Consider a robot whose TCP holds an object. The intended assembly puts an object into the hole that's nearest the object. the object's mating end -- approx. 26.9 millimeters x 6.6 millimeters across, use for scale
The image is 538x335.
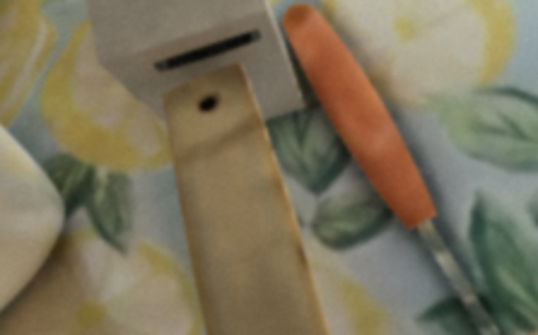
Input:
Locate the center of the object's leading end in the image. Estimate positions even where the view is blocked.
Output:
[202, 81]
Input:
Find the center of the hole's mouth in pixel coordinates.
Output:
[208, 51]
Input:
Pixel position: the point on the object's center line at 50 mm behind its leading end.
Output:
[238, 215]
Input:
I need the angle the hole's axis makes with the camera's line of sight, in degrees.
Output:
67 degrees
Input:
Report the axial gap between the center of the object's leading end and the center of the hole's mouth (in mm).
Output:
6 mm
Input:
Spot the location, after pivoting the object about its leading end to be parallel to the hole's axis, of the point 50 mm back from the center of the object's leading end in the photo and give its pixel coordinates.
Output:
[246, 249]
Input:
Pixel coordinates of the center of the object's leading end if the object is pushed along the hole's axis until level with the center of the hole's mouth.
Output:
[197, 63]
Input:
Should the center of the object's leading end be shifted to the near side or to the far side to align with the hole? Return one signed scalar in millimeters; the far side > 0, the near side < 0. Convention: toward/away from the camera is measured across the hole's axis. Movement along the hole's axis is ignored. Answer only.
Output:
-7
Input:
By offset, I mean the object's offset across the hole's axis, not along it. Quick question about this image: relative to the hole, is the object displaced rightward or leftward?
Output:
It's displaced leftward.
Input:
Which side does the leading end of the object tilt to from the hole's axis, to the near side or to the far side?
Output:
Far side
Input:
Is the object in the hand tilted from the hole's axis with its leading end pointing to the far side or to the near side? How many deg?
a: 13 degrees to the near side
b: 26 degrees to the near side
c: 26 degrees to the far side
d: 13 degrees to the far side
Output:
c
